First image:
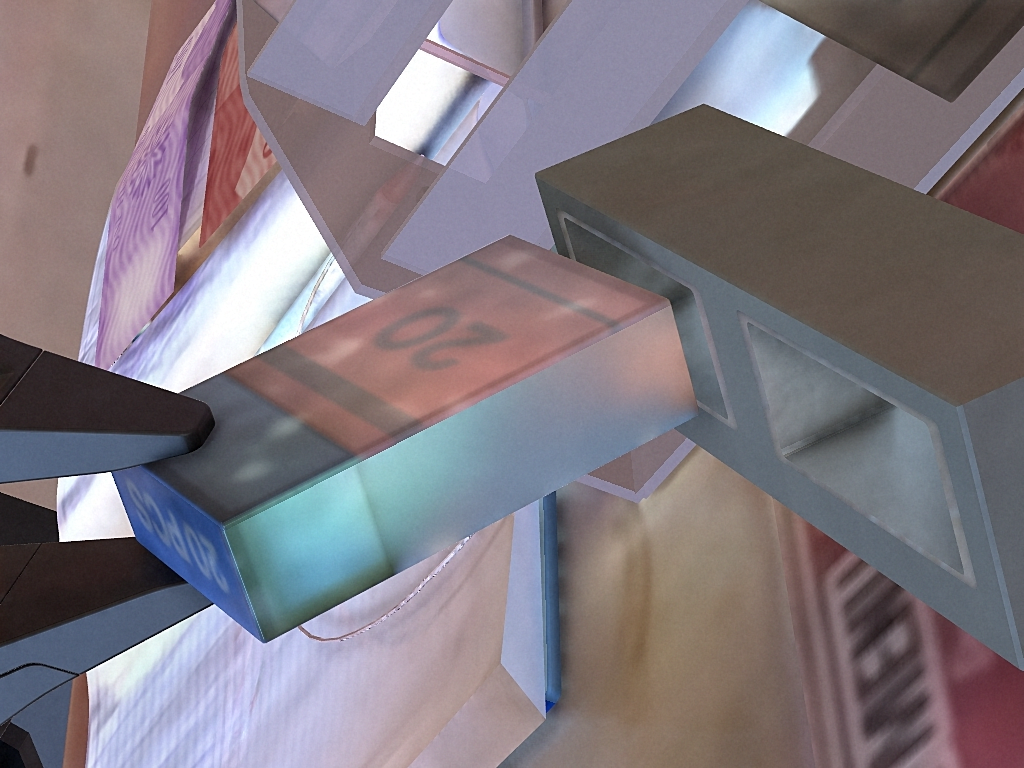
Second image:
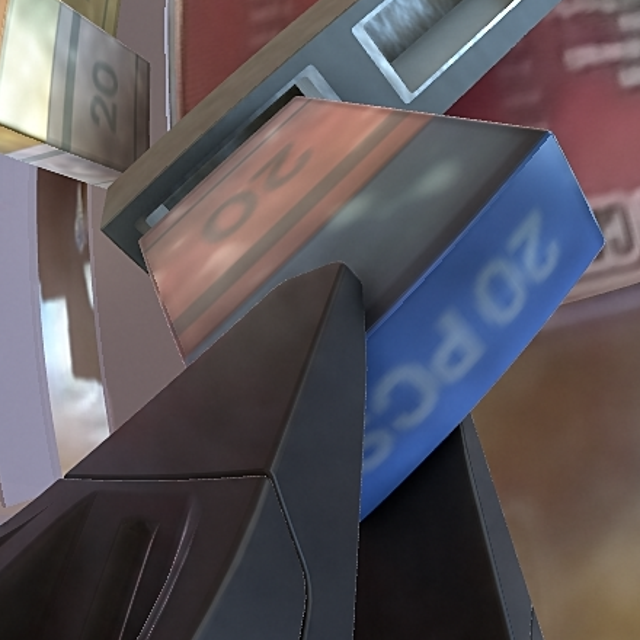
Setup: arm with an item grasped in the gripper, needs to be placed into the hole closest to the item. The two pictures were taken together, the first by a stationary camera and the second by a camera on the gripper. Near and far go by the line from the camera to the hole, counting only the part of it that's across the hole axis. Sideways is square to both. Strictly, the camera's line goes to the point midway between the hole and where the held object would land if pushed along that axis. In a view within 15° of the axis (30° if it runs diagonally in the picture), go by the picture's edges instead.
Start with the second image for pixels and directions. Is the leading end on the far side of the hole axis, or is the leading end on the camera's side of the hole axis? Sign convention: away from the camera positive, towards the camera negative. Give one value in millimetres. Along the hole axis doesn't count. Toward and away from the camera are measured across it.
0.7
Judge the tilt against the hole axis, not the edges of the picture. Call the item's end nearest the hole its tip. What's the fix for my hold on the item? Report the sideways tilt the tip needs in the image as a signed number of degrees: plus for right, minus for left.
8°
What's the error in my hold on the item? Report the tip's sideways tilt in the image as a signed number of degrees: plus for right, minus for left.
-8°
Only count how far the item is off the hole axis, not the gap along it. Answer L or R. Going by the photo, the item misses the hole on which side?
L
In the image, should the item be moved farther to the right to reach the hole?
Yes
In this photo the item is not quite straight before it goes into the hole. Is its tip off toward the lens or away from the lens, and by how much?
Away from the lens, 2°
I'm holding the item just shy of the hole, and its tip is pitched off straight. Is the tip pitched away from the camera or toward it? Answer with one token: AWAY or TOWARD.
AWAY
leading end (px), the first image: [601, 320]
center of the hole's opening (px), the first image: [642, 314]
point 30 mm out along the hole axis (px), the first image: [489, 380]
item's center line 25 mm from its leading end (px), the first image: [482, 380]
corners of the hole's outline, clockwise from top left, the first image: [562, 216], [692, 290], [729, 421], [598, 334]
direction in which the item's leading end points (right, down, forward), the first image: [0.83, -0.42, 0.36]
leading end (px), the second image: [245, 198]
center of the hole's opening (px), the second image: [254, 180]
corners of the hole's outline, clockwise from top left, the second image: [144, 220], [305, 74], [360, 141], [208, 280]
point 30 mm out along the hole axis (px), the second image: [281, 221]
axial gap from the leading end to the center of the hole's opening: 6.3 mm
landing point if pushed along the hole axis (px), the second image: [241, 191]
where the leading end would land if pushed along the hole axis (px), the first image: [632, 307]
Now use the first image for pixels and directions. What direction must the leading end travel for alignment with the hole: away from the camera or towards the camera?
towards
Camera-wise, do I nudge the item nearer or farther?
nearer
